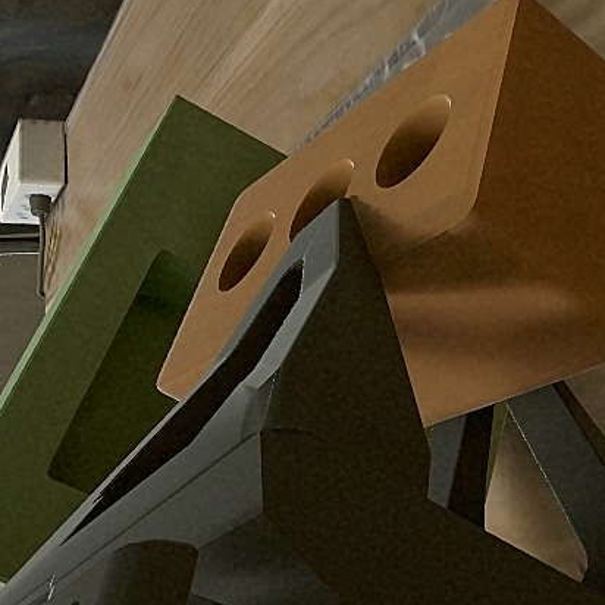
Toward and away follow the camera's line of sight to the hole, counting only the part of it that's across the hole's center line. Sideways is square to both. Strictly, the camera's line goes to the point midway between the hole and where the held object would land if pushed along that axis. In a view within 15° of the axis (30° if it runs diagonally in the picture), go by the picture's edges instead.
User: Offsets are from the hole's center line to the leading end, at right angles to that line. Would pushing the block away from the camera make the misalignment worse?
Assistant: Yes
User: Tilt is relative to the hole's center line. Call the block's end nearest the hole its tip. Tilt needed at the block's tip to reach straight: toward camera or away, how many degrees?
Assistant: Away, 11°
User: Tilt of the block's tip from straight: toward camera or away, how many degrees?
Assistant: Toward, 11°
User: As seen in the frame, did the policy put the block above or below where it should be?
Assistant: Above
